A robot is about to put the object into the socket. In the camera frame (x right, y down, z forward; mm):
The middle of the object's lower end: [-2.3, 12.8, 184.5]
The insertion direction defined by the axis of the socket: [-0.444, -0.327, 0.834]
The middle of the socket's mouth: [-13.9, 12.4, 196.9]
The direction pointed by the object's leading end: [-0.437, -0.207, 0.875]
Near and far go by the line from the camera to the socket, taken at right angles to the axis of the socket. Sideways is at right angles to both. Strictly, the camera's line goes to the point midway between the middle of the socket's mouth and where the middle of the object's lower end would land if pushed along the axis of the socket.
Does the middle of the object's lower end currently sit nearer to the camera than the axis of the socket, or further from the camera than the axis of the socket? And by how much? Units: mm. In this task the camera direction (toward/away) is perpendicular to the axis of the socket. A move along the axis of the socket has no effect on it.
0 mm

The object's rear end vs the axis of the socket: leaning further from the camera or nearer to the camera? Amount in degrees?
6° nearer

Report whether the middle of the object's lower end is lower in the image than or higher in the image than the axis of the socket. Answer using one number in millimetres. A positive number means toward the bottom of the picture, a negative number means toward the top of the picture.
-7

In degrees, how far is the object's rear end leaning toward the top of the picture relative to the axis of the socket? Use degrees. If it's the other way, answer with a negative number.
5
